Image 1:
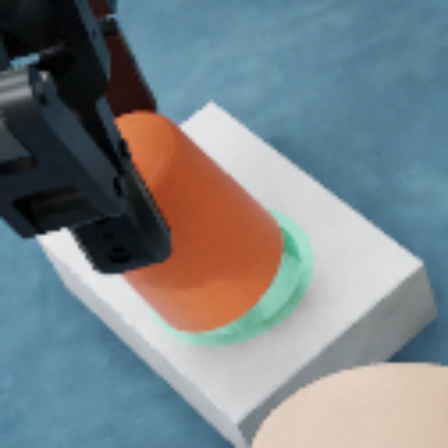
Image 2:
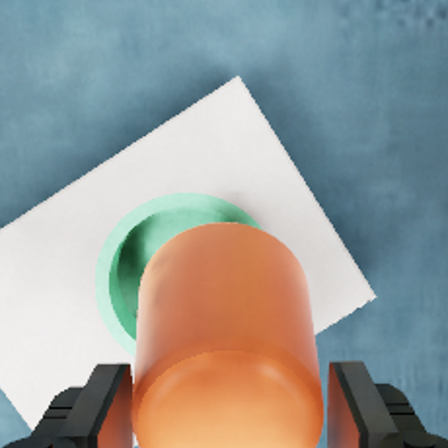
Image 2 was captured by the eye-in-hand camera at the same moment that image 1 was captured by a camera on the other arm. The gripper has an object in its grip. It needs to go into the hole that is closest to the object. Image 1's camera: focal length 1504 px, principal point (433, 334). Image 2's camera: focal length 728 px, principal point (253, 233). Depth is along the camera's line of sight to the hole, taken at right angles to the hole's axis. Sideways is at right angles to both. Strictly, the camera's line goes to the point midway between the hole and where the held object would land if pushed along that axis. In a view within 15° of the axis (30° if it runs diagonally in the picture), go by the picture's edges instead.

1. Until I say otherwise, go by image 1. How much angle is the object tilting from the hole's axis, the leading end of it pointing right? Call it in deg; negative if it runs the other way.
14
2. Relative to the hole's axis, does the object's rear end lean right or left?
Left
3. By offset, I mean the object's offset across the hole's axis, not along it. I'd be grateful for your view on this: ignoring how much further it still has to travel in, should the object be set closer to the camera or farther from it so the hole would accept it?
farther
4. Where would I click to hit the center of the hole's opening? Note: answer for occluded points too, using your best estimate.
(229, 273)
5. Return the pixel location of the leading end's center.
(217, 267)
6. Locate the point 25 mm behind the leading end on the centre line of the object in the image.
(171, 222)
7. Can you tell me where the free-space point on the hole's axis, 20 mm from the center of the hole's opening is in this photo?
(210, 234)
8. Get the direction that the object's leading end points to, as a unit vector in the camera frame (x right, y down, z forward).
[0.41, 0.48, 0.77]
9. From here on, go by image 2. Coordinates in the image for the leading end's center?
(224, 299)
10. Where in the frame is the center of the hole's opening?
(188, 285)
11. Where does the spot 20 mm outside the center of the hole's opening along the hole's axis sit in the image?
(184, 302)
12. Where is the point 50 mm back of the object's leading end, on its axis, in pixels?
(222, 418)
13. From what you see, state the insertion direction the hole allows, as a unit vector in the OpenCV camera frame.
[-0.03, -0.16, 0.99]
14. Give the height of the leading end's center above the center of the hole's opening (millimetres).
17.1 mm
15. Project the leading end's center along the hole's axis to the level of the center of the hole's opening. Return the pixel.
(224, 284)
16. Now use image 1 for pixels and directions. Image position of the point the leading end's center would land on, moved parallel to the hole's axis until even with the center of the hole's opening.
(233, 300)
